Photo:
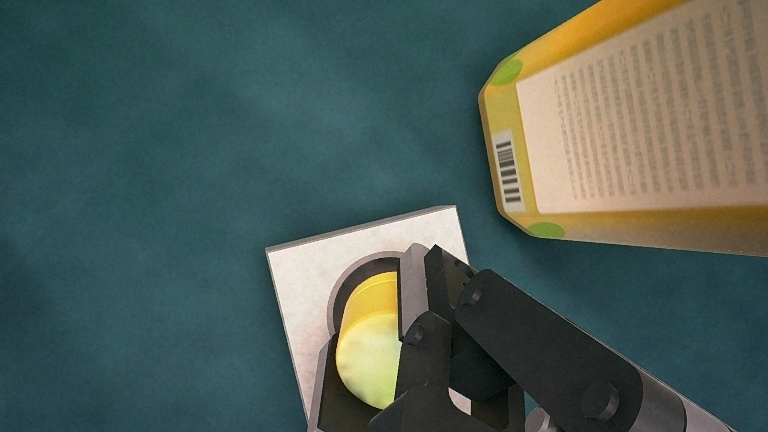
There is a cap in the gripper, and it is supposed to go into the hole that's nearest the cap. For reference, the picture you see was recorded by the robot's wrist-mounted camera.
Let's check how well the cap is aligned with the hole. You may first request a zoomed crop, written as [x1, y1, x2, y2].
[260, 180, 510, 430]
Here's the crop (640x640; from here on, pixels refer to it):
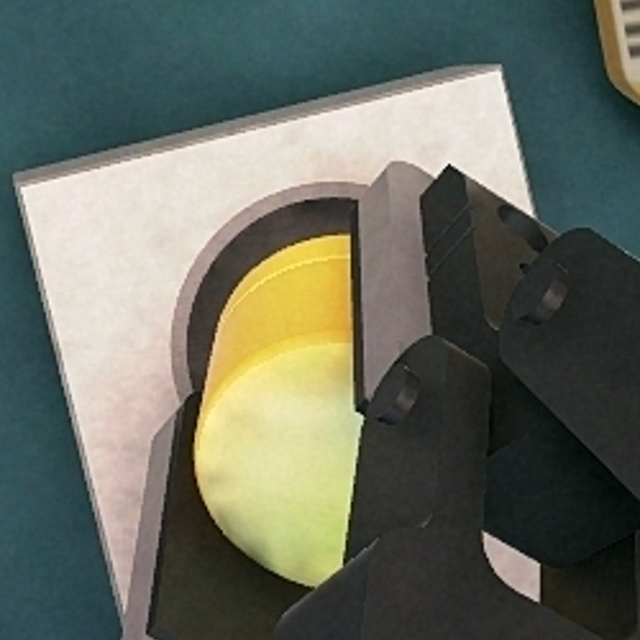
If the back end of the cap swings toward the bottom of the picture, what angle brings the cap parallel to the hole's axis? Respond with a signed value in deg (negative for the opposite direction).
-23.9
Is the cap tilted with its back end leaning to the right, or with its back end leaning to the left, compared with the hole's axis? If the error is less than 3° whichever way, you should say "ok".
left
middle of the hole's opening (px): [331, 342]
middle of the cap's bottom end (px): [358, 359]
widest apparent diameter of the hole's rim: 293 px
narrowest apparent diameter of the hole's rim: 282 px
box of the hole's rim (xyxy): [186, 197, 472, 487]
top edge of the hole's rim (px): [331, 196]
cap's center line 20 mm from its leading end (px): [345, 469]
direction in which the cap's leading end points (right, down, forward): [0.09, -0.41, 0.91]
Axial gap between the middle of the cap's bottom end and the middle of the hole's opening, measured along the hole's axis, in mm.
Hard to tell when looking along the axis: probably 8 to 30 mm. A side view would settle it.
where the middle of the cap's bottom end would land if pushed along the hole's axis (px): [330, 337]
